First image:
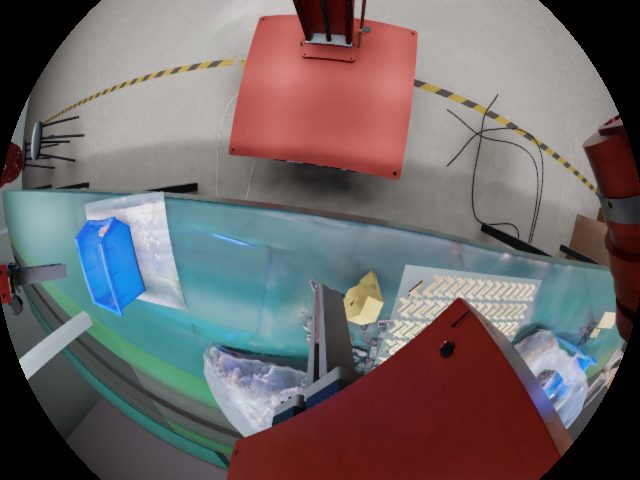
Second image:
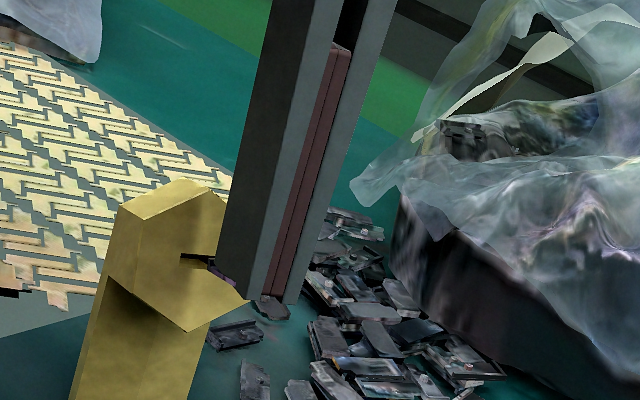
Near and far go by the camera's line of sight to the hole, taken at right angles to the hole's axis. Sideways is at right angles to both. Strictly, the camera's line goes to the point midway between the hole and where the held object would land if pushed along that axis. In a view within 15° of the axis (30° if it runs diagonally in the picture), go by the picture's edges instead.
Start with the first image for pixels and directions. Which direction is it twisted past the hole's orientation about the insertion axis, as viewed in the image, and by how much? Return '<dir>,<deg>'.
counterclockwise,4
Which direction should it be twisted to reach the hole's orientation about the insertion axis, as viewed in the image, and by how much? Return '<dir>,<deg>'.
clockwise,4
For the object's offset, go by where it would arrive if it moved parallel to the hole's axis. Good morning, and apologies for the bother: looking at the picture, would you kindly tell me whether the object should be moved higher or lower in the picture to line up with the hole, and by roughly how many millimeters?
Higher, by 2 mm
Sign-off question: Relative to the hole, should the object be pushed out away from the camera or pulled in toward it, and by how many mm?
Out away from the camera, 2 mm
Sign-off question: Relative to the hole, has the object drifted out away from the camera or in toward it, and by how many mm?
In toward the camera, 2 mm
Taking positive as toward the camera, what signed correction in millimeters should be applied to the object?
-2 mm
